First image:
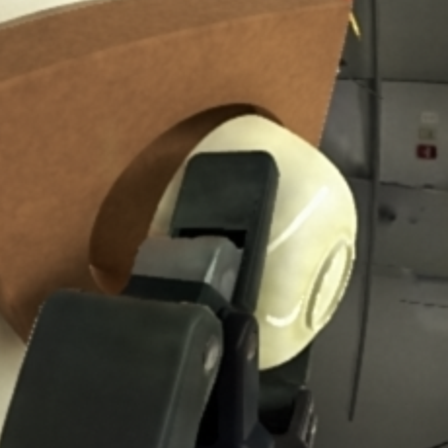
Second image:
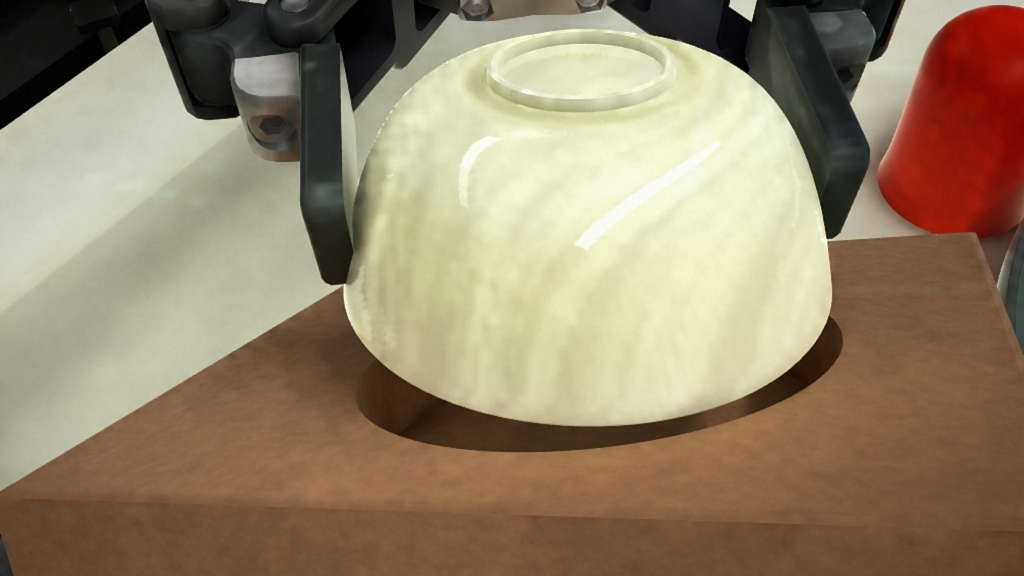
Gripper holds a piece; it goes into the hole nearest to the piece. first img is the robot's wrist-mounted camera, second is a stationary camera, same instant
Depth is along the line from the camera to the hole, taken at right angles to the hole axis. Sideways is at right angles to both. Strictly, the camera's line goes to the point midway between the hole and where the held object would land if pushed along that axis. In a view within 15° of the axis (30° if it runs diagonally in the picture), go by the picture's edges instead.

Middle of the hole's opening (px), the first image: (200, 215)
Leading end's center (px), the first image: (227, 241)
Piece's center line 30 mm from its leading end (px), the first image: (310, 276)
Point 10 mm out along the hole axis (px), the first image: (218, 233)
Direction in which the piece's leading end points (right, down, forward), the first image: [-0.80, -0.32, 0.51]
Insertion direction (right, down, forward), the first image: [-0.59, -0.60, 0.53]
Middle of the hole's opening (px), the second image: (591, 350)
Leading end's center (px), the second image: (582, 270)
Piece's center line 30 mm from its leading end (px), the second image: (580, 109)
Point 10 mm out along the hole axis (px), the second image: (583, 296)
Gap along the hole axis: 14.7 mm
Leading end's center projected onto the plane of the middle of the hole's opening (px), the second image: (593, 350)
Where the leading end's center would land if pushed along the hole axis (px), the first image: (201, 214)
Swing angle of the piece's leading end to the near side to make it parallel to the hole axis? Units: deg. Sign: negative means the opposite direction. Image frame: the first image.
+1
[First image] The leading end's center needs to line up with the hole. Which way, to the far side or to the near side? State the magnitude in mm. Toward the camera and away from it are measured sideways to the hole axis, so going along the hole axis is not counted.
Far side, 0.3 mm
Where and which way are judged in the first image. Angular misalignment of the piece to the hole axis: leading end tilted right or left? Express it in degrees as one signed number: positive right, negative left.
-20
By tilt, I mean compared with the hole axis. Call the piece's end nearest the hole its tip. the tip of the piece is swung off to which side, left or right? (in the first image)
left
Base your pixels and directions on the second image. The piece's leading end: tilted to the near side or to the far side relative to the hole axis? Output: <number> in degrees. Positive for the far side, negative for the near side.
+19
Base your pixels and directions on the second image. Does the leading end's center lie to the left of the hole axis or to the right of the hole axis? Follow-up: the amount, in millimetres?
Right, 0.4 mm
